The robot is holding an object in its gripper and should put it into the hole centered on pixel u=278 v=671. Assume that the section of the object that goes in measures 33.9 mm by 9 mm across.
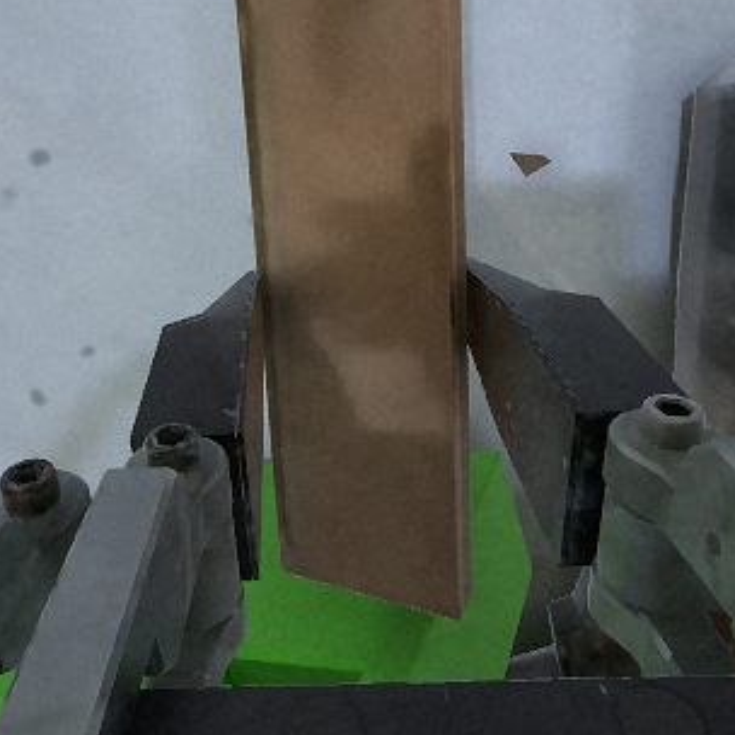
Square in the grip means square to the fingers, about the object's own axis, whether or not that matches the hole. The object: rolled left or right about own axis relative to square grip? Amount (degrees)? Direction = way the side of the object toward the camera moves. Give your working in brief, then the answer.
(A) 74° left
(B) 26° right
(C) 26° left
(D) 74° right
Across its leading end, its midline runs from (291, 565) to (467, 608)
Square in the fingers, that would run from (281, 589) to (467, 582)
So it's rolled about 26° left
Final answer: C

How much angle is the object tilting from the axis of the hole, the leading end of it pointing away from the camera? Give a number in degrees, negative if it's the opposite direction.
3

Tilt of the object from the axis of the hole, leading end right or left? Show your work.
Leading end at (373, 585)
50 mm back along its center line: (361, 321)
If it were straight, that would be at (293, 332)
The difference has a component of 65.8 px right
At about 5.86 px/mm, that's 65.8 / 5.86 = 11.2 mm
Its tail end leans asin(11.2 / 50) = 13° that way, so its leading end points left
Final answer: left

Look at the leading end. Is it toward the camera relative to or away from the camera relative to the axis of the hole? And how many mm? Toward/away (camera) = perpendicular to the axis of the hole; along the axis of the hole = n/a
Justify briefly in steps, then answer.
Leading end at (373, 585), hole at (278, 671)
Gap along the axis ≈ 15.2 mm
Pushed straight in, it lands at (396, 656)
Its miss has a component of 25.7 px toward the camera
Scale that way ≈ 3.54 px/mm
Offset = 25.7 / 3.54 = 7.3 mm
Final answer: toward, 7.3 mm

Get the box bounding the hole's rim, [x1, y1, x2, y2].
[193, 645, 368, 701]

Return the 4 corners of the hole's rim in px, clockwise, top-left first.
(218, 645), (368, 661), (349, 701), (193, 680)

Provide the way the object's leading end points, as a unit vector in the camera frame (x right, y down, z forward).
[0.08, 0.97, 0.21]

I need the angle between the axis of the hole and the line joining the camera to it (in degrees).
54°

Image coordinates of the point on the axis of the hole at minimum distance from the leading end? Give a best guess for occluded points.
(254, 604)
